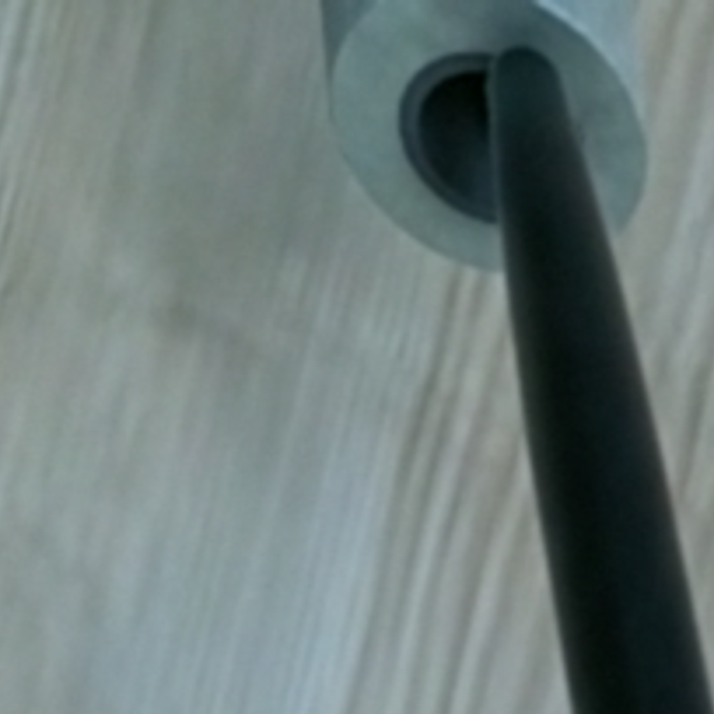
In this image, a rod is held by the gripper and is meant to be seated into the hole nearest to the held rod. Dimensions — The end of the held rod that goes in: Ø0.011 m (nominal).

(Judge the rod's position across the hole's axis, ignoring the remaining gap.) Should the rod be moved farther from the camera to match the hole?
Yes

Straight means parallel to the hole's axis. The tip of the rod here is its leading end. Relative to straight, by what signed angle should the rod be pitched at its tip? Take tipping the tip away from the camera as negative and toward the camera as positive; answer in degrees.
+13°

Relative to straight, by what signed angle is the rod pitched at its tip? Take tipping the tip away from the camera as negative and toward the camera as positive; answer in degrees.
-13°

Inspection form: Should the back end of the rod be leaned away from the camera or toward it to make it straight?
The back end should be leaned 13° away from the camera.

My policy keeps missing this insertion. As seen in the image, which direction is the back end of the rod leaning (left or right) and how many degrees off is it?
Right, 3 degrees

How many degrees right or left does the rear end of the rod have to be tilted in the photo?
3° left.

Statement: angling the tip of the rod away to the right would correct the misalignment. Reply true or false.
true

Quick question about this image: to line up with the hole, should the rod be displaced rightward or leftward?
It should be displaced leftward.

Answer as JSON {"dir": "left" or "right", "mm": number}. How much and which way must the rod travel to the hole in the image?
{"dir": "left", "mm": 3.6}
